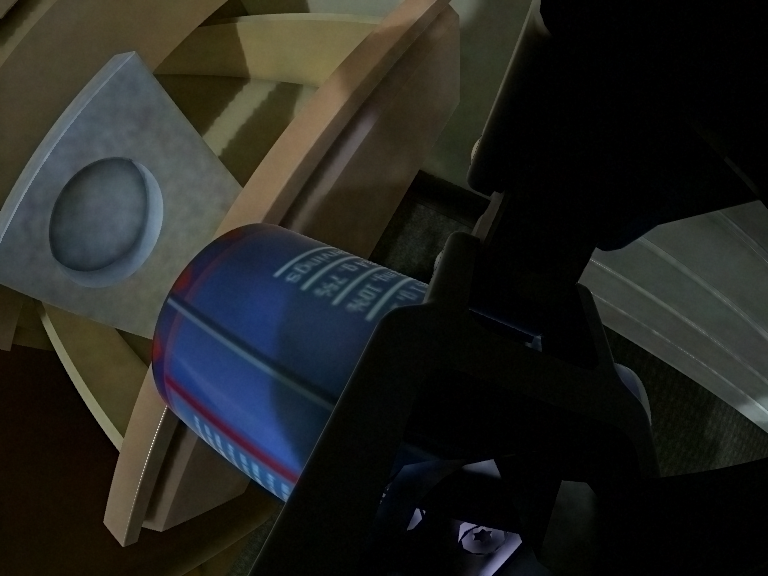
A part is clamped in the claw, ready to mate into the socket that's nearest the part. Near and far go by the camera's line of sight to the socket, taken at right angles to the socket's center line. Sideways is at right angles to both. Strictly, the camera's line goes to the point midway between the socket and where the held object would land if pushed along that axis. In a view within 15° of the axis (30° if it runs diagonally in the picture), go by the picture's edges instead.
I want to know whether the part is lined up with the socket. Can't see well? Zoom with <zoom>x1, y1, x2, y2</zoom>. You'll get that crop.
<zoom>0, 110, 400, 510</zoom>
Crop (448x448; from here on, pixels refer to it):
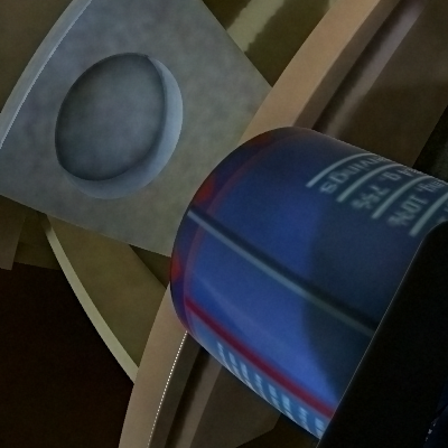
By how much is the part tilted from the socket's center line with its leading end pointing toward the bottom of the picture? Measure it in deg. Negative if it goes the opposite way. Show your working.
Leading end at (268, 243)
30 mm back along its center line: (347, 290)
If it were straight, that would be at (346, 295)
The difference has a component of 4.3 px toward the top of the picture
At about 3.62 px/mm, that's 4.3 / 3.62 = 1.2 mm
Its tail end leans asin(1.2 / 30) = 2° that way, so its leading end points toward the bottom of the picture
Answer: 2
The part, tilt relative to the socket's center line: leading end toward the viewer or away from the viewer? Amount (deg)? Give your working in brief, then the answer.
If it were straight, the part would be seen about 57° from end-on
It's seen about 54° from end-on
Its tail end leans 57 - 54 = 3° toward the viewer, so its leading end points away from the viewer
Answer: away, 3 deg
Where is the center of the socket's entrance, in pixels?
(122, 129)
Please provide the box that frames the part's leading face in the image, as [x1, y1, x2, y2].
[168, 126, 340, 344]
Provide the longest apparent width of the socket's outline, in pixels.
152 px
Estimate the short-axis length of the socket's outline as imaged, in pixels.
120 px
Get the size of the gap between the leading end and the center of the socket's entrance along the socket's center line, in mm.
112.8 mm
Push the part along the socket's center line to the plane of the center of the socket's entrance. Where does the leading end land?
(123, 127)
